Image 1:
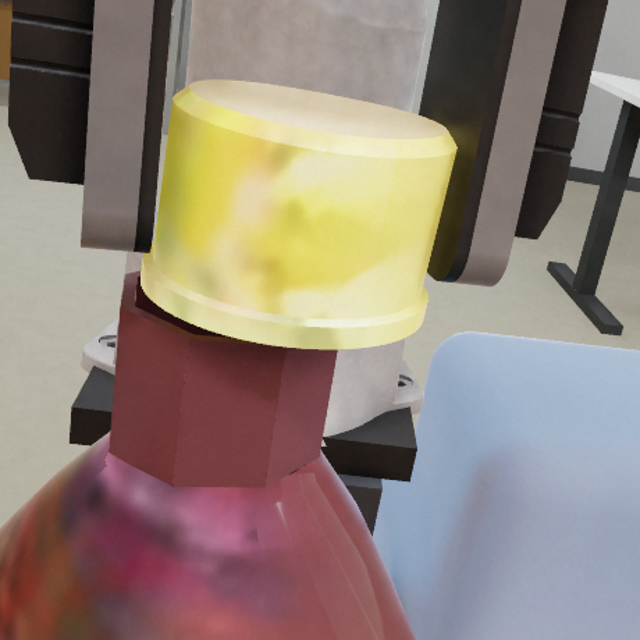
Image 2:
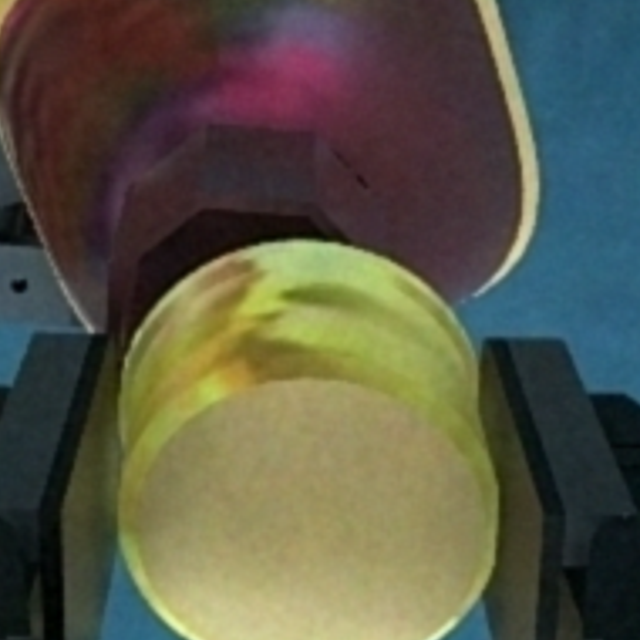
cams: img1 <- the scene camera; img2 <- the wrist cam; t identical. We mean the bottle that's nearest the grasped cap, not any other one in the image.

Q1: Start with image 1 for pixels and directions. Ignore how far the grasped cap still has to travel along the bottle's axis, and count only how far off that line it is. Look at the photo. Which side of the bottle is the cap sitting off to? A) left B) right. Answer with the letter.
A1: B
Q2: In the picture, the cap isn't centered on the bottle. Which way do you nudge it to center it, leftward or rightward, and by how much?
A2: Leftward, 6 mm
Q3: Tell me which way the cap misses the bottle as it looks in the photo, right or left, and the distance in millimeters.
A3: Right, 6 millimeters
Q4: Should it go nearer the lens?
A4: No
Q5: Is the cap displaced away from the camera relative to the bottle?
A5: No
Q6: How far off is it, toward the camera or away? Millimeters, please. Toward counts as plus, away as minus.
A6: +5 mm
